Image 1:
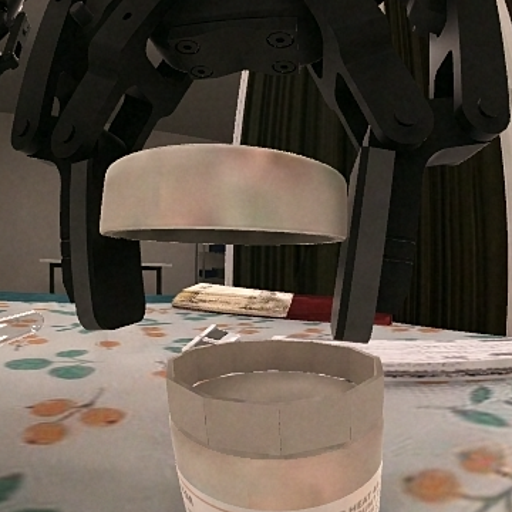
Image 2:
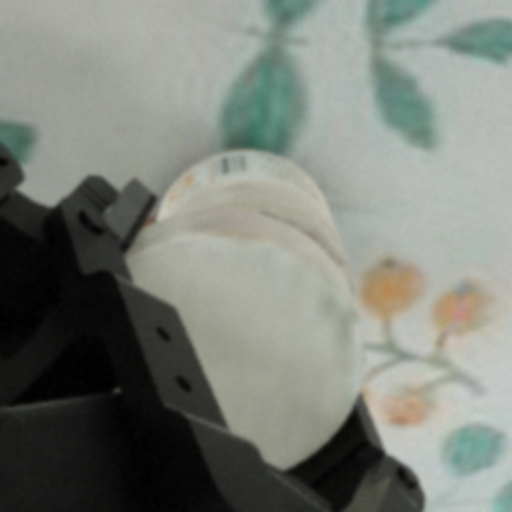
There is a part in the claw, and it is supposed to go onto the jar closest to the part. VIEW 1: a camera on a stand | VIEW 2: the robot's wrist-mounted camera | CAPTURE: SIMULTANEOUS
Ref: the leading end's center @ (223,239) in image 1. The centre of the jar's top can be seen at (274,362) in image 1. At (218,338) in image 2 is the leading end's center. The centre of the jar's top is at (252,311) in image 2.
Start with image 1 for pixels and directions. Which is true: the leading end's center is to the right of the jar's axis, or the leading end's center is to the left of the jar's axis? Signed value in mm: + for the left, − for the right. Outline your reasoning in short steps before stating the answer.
Leading end at (223,239), jar at (274,362)
Gap along the axis ≈ 27.2 mm
Pushed straight on, it lands at (224,359)
Its miss has a component of 49.4 px to the left
Scale that way ≈ 4.43 px/mm
Offset = 49.4 / 4.43 = 11.2 mm
Final answer: 11.2
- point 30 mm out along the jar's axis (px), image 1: (274,226)
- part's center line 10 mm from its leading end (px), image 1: (225,194)
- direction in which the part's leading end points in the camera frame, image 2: [0.09, -0.28, 0.96]
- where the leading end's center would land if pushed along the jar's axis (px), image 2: (216,280)
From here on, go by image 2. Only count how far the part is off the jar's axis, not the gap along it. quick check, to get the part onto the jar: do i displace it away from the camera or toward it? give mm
away from the camera, 8.5 mm
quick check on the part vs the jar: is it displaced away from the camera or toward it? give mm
toward the camera, 8.5 mm
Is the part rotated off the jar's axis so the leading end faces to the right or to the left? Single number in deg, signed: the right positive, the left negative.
1
